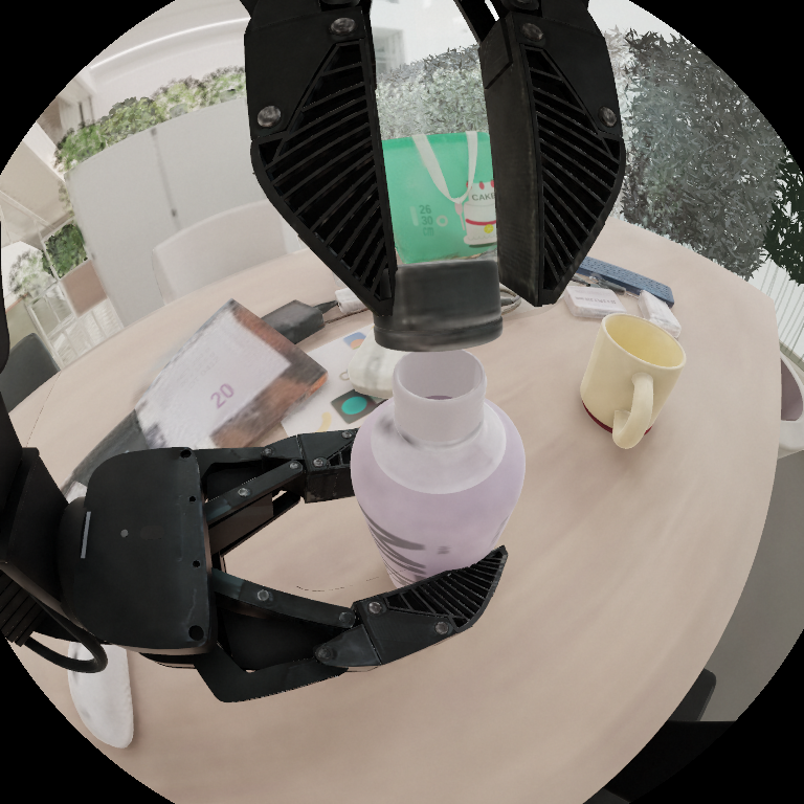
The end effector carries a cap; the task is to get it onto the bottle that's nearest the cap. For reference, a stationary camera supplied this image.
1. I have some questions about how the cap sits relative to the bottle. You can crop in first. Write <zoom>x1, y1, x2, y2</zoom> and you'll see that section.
<zoom>300, 210, 540, 450</zoom>
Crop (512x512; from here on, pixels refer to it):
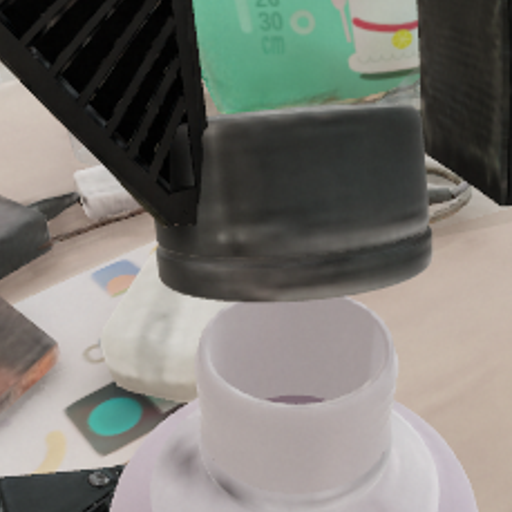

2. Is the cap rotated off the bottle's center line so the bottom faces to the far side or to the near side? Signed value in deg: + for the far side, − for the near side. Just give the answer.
-19

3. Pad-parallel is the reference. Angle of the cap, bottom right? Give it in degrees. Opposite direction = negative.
0

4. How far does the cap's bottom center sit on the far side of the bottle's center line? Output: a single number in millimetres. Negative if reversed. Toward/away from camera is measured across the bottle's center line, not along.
1

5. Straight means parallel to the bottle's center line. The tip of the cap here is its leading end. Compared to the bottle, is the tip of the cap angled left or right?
Right.

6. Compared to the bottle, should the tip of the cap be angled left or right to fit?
Left.

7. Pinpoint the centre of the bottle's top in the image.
(296, 342)

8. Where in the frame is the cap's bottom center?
(295, 263)

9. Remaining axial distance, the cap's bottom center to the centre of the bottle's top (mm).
11 mm

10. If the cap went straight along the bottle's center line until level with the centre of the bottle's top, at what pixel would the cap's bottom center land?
(295, 339)
